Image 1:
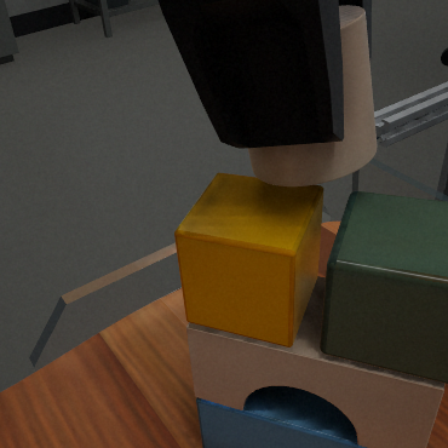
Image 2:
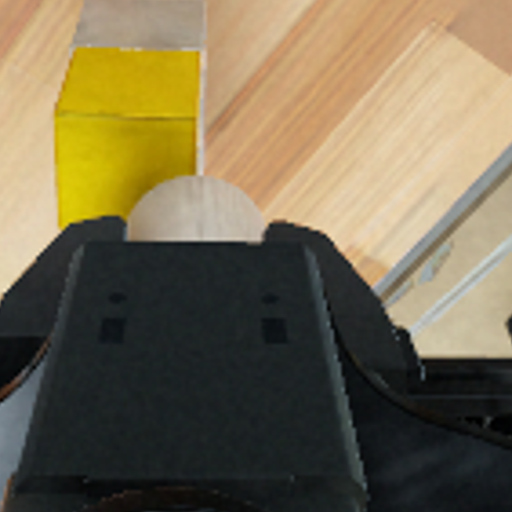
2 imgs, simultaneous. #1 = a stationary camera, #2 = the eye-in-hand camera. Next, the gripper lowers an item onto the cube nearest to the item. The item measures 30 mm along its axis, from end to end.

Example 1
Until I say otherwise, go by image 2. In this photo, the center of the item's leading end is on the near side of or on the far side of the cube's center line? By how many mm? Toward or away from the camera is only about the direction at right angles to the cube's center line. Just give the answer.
far side, 9.5 mm

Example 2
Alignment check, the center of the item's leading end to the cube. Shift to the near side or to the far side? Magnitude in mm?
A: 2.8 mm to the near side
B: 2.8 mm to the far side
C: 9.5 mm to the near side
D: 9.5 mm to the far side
C

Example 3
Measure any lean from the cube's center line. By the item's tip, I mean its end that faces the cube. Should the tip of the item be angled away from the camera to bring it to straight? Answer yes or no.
no

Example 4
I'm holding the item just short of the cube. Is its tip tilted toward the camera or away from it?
Away from the camera.
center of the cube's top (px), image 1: (251, 206)
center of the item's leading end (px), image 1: (312, 157)
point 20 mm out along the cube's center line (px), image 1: (249, 126)
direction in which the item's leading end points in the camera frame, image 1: [0.28, 0.81, 0.51]
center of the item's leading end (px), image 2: (195, 242)
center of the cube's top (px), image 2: (125, 176)
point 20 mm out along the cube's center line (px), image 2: (115, 238)
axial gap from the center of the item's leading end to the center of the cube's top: 6.4 mm
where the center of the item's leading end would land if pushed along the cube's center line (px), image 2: (196, 222)
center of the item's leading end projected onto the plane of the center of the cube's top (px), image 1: (311, 181)

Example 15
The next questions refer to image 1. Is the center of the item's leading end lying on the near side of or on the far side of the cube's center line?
far side

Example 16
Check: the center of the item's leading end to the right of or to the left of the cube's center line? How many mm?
right, 14.0 mm

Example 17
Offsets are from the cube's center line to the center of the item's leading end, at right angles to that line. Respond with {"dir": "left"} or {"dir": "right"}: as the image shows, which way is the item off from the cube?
{"dir": "right"}

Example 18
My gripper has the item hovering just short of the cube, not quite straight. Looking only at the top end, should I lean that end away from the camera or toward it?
Toward the camera.
